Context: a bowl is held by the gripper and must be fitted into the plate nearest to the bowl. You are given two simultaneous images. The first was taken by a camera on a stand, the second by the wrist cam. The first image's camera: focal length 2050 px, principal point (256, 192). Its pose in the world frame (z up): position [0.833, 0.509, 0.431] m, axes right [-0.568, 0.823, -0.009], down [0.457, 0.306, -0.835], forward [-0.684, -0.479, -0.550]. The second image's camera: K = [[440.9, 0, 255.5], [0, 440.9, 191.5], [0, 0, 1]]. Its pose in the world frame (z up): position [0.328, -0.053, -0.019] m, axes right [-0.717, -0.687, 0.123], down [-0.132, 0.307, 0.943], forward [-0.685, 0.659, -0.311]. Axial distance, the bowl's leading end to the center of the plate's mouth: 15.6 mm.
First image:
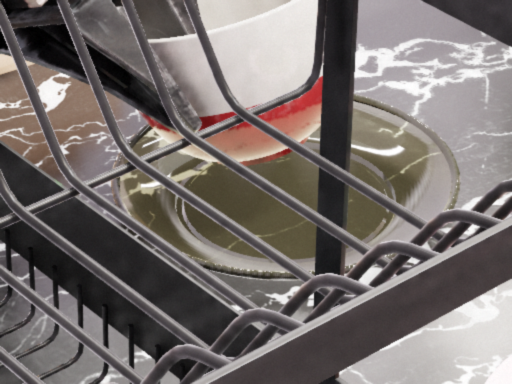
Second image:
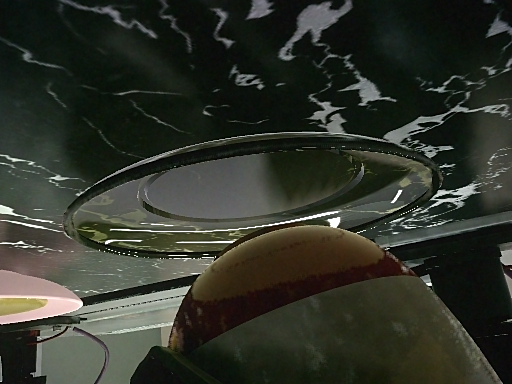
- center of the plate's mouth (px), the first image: (285, 172)
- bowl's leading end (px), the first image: (262, 143)
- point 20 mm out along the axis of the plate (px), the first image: (285, 134)
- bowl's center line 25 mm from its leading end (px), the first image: (247, 92)
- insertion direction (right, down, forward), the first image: [0.01, 0.84, 0.55]
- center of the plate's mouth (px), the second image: (256, 222)
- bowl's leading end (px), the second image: (264, 252)
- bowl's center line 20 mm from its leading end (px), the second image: (281, 298)
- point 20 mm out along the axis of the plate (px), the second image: (262, 267)
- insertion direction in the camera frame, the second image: [-0.12, -0.94, 0.31]
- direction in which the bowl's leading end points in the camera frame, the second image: [-0.32, -0.80, 0.50]
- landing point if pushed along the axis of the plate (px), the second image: (259, 215)
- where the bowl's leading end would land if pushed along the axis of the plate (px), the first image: (262, 173)
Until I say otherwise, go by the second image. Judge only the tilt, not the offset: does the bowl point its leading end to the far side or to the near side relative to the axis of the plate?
far side
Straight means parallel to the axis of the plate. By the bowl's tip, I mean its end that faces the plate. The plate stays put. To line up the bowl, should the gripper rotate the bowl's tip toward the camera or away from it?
Rotate the tip 13° toward the camera.
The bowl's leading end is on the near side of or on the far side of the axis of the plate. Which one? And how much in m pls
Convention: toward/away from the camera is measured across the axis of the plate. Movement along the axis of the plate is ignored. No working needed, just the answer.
0.0103 m to the near side
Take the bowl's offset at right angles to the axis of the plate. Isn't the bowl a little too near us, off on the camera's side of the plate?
Yes
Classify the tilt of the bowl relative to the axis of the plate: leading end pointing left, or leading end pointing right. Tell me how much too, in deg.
12 degrees left
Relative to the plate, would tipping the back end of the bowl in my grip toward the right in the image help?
No
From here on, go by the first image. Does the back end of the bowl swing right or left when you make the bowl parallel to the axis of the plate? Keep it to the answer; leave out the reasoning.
right
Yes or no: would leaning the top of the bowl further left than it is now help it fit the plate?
no
